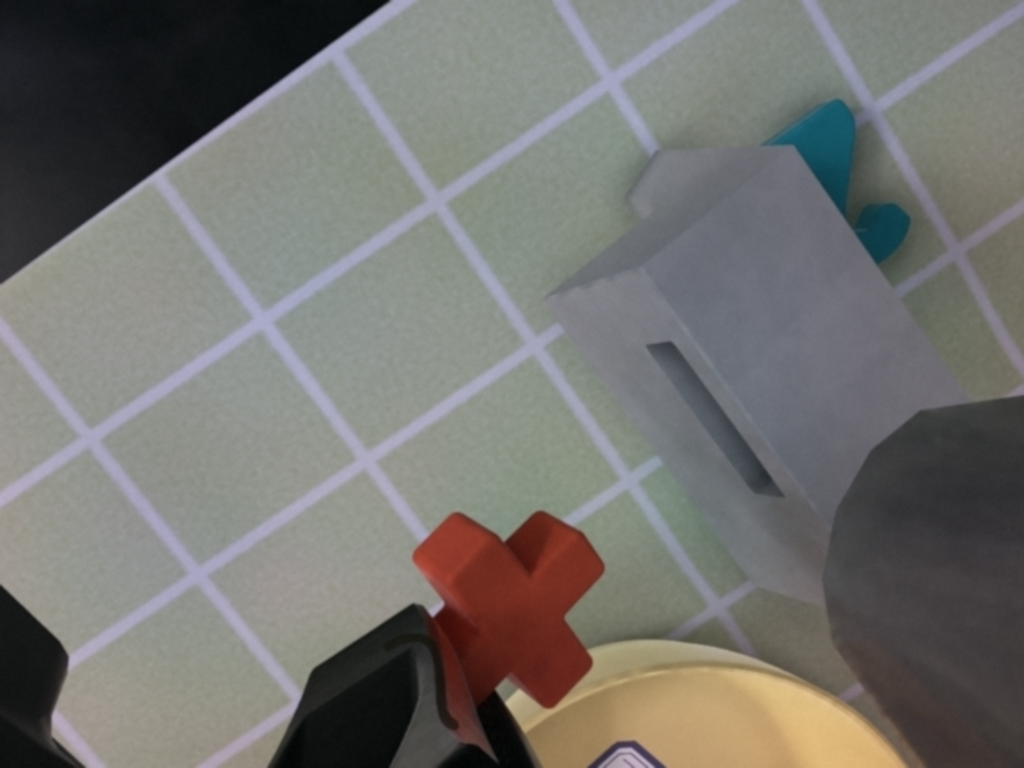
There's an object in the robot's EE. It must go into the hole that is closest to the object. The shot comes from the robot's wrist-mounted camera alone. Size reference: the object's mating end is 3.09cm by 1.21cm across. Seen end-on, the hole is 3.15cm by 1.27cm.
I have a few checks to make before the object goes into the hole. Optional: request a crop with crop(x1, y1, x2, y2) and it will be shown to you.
crop(370, 60, 980, 670)
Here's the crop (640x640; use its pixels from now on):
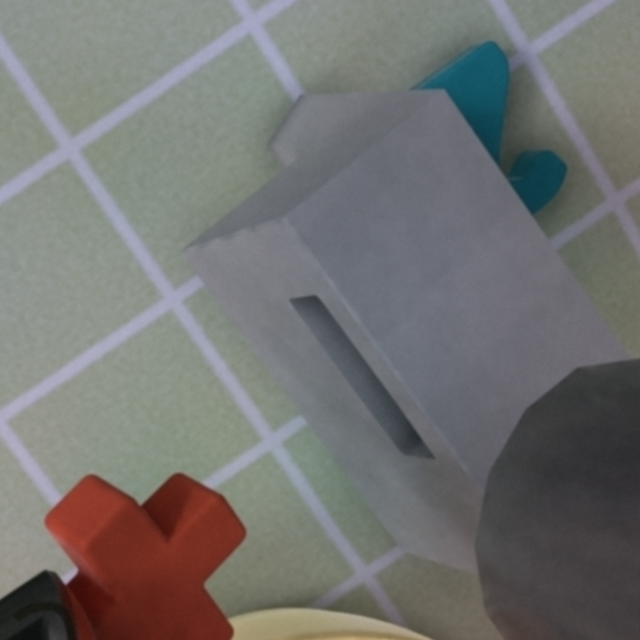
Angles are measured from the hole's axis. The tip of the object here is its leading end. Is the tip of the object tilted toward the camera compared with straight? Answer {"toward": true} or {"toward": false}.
{"toward": false}
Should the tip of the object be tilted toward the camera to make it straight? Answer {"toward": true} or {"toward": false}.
{"toward": true}
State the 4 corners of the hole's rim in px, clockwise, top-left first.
(287,299), (317,294), (438,460), (401,454)
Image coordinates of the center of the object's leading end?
(214,499)
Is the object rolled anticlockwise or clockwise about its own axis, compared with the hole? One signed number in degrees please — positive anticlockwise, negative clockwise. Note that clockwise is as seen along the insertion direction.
-22
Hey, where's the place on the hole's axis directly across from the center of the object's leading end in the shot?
(216,500)
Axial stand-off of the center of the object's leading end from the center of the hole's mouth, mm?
29.7 mm
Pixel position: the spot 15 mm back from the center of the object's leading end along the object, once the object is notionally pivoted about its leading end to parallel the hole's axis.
(138,564)
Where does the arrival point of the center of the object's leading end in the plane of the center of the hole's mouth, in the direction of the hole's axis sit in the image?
(359,377)
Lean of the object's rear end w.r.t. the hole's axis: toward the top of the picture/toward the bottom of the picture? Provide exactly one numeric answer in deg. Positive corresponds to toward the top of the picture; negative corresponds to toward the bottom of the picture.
-6
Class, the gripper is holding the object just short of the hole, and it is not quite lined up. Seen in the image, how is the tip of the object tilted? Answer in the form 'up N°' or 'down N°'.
up 6°
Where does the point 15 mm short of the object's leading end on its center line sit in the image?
(145,571)
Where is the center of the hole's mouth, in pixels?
(361,377)
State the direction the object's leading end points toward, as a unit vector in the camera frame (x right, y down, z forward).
[0.69, -0.67, 0.26]
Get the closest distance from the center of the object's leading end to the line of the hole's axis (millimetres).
0.5
